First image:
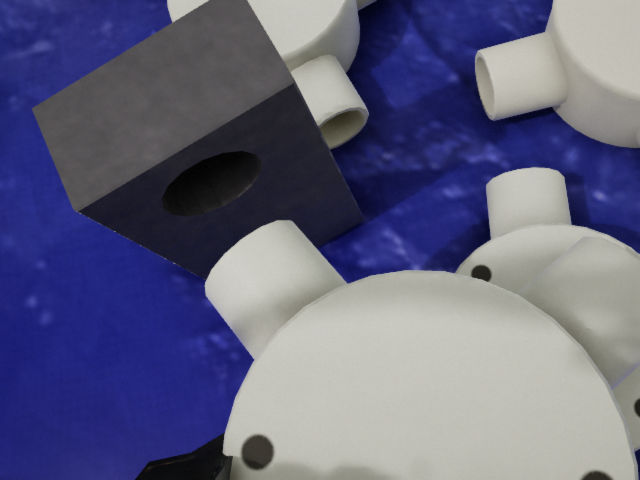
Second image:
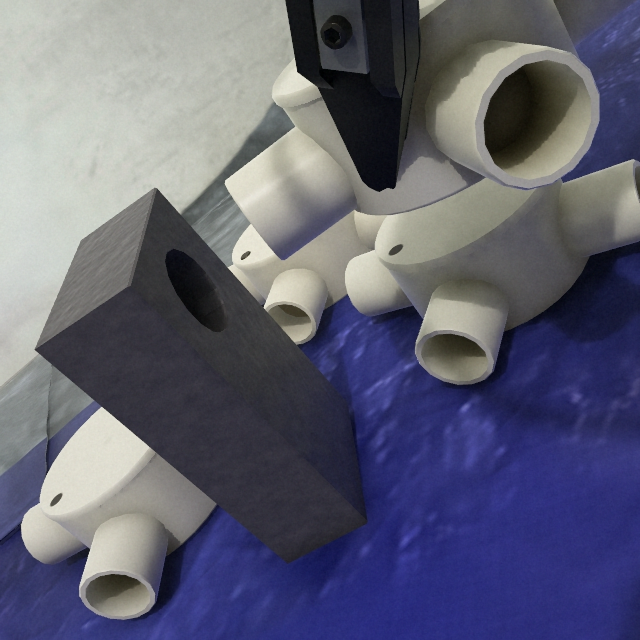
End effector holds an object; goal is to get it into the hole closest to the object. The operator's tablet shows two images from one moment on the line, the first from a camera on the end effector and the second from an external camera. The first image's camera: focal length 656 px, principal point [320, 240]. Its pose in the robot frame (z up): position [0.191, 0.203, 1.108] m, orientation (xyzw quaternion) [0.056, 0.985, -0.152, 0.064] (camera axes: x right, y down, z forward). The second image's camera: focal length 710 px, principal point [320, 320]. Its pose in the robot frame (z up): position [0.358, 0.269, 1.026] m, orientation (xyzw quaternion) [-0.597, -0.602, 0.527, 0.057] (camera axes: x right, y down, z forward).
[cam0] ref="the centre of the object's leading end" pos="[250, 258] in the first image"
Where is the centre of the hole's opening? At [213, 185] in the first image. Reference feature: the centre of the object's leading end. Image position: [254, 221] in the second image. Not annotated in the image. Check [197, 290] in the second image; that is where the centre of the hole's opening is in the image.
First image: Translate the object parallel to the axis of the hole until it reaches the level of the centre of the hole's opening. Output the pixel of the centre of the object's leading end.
[207, 172]

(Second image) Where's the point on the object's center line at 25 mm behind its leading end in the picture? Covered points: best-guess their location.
[334, 161]

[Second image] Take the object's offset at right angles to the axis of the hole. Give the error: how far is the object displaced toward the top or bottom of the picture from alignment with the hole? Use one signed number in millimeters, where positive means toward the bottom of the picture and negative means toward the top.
-7 mm

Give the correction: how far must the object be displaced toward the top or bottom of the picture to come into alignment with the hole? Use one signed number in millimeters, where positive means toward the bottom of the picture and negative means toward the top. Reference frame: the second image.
+7 mm

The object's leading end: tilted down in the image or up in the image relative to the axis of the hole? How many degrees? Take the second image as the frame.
3.2° down

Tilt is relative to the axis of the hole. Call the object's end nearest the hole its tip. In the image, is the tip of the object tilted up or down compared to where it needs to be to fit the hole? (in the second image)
down

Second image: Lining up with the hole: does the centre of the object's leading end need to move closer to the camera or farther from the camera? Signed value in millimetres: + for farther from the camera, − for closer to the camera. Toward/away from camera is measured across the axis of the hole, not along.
1

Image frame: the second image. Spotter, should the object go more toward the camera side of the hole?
No

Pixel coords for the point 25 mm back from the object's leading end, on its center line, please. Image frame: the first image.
[322, 346]

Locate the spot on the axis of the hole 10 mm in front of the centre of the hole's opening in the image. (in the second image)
[228, 270]

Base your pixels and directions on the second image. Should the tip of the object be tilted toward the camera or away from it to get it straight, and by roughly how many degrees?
Away from the camera, 11.1°

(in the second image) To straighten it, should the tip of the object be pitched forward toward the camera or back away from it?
The tip should be pitched back away from the camera.

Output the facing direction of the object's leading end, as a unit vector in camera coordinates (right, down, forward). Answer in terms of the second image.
[-0.81, 0.59, 0.08]

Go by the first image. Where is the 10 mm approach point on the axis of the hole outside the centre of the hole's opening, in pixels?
[230, 219]

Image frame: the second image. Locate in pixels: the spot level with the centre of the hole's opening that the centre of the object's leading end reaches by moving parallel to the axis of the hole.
[181, 270]
